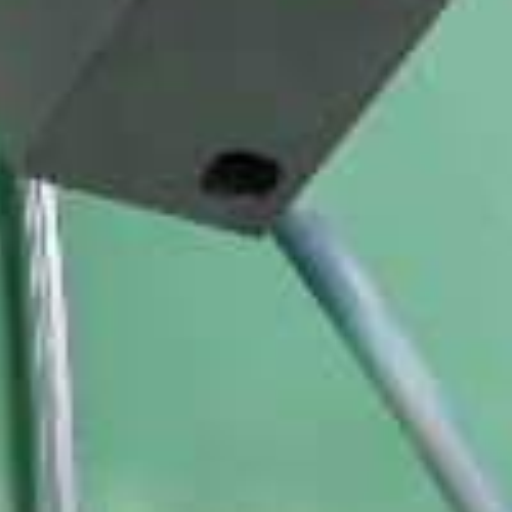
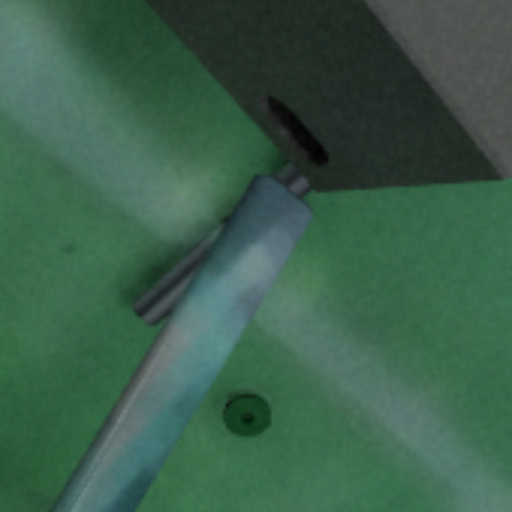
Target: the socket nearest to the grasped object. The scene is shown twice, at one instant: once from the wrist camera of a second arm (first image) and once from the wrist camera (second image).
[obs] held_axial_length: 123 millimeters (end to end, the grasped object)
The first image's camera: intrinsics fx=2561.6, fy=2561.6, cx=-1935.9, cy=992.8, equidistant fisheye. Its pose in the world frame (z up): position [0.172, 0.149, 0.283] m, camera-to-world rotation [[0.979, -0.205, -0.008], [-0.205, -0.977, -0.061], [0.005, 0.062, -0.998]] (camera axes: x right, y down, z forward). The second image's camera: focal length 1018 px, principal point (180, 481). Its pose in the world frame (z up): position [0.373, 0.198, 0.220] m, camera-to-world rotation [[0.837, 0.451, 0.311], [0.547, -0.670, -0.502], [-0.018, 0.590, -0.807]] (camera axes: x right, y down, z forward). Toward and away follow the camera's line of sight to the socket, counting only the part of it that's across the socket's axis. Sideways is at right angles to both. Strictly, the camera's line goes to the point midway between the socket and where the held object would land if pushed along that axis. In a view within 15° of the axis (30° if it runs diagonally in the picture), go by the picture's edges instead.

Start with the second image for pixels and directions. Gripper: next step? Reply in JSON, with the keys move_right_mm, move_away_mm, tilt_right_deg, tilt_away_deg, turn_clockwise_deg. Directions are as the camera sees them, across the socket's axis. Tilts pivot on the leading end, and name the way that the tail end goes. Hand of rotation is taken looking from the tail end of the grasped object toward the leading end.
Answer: {"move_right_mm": -4.0, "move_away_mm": -0.2, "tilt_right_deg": -8, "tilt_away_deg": 0, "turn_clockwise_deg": 0}
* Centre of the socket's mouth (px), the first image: (241, 177)
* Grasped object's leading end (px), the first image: (294, 222)
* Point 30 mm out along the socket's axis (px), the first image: (367, 407)
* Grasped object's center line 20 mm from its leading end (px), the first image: (397, 372)
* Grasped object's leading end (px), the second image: (286, 192)
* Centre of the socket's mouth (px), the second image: (293, 130)
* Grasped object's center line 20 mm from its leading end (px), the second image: (200, 332)
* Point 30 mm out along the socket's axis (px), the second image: (136, 322)
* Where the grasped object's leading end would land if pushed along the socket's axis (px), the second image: (318, 153)
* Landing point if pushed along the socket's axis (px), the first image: (268, 177)

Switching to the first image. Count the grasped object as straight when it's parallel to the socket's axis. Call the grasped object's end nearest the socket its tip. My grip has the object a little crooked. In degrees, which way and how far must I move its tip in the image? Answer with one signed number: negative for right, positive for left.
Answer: -5.7°

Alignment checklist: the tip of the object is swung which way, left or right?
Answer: left
